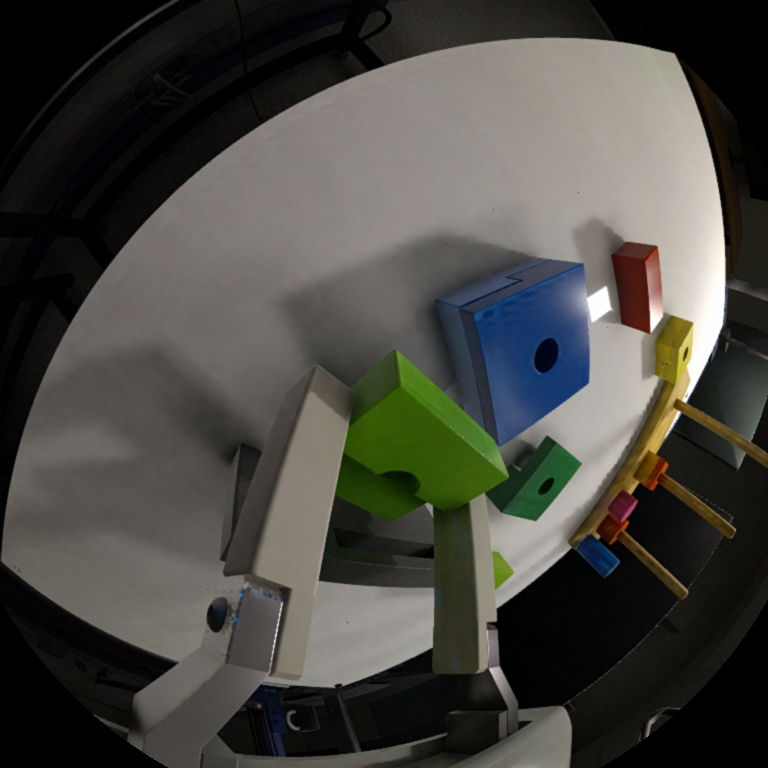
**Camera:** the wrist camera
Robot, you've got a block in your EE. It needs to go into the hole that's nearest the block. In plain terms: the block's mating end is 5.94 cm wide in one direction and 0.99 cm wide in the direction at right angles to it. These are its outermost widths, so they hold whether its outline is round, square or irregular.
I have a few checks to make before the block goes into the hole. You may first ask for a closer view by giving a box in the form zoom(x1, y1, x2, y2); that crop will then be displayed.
zoom(110, 300, 460, 650)
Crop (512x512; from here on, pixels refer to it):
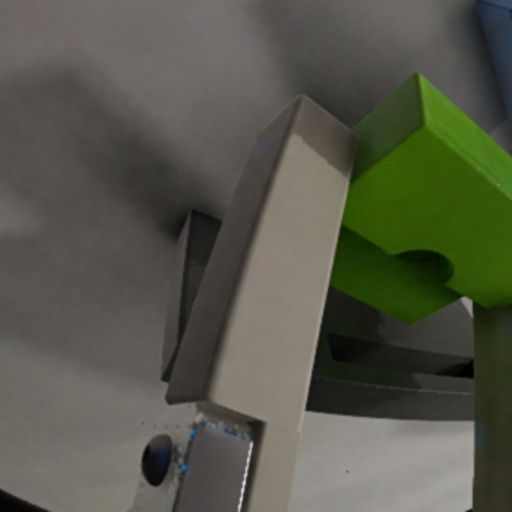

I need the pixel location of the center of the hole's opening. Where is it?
(414, 360)

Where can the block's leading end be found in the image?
(339, 276)

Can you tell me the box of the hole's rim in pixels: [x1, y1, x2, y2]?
[325, 331, 487, 379]

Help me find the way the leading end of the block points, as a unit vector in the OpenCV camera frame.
[-0.70, 0.60, 0.38]

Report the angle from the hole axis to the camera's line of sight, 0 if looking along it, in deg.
57.0 deg

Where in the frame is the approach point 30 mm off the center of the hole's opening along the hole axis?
(473, 292)

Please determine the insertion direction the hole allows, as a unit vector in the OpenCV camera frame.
[-0.54, 0.83, 0.16]

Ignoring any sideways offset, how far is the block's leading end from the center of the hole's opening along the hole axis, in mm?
10.5 mm

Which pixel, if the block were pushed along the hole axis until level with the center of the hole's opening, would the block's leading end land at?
(322, 300)

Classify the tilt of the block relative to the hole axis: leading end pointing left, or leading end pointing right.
Left

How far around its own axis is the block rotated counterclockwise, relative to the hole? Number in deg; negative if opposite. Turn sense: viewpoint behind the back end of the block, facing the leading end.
-6.4

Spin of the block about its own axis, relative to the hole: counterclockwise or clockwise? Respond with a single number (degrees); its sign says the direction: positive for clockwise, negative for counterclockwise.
+6.4

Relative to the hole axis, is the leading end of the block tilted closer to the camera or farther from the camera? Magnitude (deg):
Farther, 9.7 deg

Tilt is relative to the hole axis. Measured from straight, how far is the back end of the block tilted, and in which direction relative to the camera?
9.7°, toward the camera
